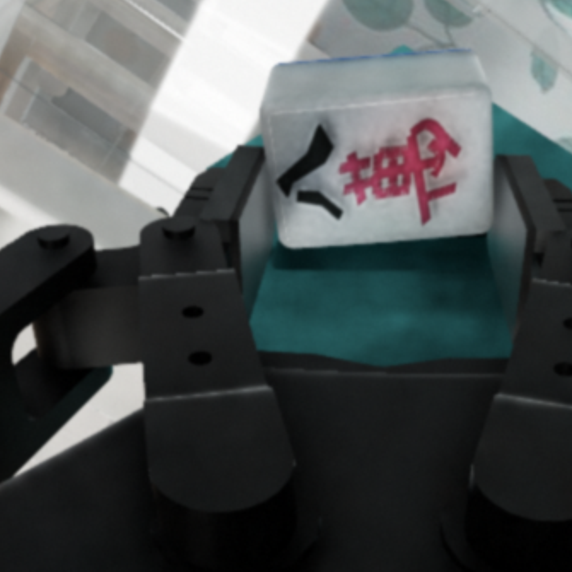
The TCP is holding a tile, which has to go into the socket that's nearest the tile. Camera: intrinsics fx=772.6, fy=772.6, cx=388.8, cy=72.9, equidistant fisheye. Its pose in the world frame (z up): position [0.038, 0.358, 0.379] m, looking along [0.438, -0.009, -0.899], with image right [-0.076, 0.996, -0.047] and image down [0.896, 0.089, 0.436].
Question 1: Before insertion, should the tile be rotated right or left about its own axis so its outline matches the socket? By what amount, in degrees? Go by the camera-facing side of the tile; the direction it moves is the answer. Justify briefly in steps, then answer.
Across its leading end, its midline runs from (285, 224) to (485, 208)
Matched to the socket, that would run from (286, 219) to (486, 213)
So it's rolled about 5° right
Final answer: Left, 5°

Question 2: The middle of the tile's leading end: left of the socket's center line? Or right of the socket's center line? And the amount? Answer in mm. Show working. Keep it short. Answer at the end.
Leading end at (385, 217), socket at (385, 232)
Gap along the axis ≈ 7.8 mm
Pushed straight in, it lands at (387, 245)
Its miss has a component of 0.8 px right
Scale that way ≈ 4.53 px/mm
Offset = 0.8 / 4.53 = 0.2 mm
Final answer: Right, 0.2 mm

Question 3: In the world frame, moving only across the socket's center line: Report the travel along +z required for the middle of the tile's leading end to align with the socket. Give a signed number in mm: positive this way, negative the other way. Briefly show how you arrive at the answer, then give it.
Move right ≈ -0.2 mm, along [-0.13, 0.99, -0.09]
Move farther from the camera ≈ 4.8 mm, along [0.01, -0.09, -1.00]
z: -0.2 × -0.09 + 4.8 × -1.0 = -4.8 mm
Final answer: -4.8

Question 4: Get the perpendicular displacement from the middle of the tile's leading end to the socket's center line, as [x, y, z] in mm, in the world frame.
[0.1, -0.6, -4.8]

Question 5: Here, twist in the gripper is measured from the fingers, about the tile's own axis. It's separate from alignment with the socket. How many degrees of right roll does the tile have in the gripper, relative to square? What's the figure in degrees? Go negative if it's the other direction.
2

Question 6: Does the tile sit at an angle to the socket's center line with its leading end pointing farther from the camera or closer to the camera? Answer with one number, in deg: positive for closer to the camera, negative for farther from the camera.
4

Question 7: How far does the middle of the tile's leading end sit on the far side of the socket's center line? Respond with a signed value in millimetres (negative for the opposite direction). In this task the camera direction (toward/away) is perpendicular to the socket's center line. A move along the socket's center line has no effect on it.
-4.8

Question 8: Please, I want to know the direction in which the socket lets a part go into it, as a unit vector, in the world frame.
[0.99, 0.13, 0.00]

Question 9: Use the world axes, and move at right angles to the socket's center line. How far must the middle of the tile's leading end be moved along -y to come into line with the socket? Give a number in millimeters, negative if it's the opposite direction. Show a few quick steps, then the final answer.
Move right ≈ -0.2 mm, along [-0.13, 0.99, -0.09]
Move farther from the camera ≈ 4.8 mm, along [0.01, -0.09, -1.00]
y: -0.2 × 0.99 + 4.8 × -0.09 = -0.6 mm
Final answer: 0.6
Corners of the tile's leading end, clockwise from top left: (289, 198), (478, 183), (493, 236), (281, 252)
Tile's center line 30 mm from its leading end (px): (374, 87)
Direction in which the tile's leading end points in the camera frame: [0.07, 0.92, 0.37]
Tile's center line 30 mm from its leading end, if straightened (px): (376, 91)
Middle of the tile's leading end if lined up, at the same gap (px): (383, 204)
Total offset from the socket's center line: 4.8 mm
